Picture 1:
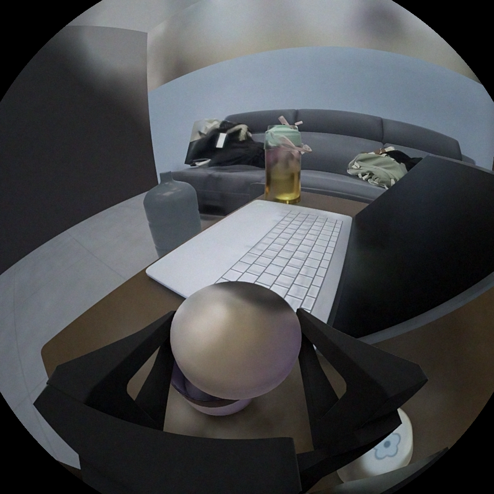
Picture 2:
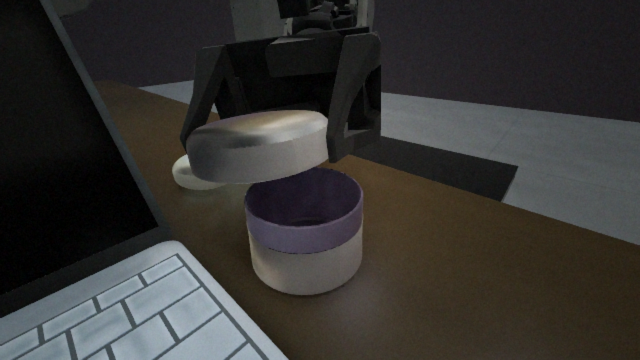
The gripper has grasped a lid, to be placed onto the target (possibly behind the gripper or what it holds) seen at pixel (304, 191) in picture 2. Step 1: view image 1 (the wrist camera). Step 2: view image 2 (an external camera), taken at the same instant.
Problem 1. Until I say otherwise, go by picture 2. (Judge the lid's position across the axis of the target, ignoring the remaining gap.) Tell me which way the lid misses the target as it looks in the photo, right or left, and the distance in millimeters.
Left, 18.2 millimeters
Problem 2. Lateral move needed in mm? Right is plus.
18.2 mm
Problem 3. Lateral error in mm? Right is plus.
-18.2 mm
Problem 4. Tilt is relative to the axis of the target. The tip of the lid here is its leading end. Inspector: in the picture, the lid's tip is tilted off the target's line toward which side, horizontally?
Right
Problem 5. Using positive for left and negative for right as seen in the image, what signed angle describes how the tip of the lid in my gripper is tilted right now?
-4°
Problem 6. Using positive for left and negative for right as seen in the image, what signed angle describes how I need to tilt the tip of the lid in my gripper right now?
4°
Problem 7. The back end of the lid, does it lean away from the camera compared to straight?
Yes
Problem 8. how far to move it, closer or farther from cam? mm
closer, 5.8 mm
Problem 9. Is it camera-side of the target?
No.
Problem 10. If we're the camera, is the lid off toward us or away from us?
away from us
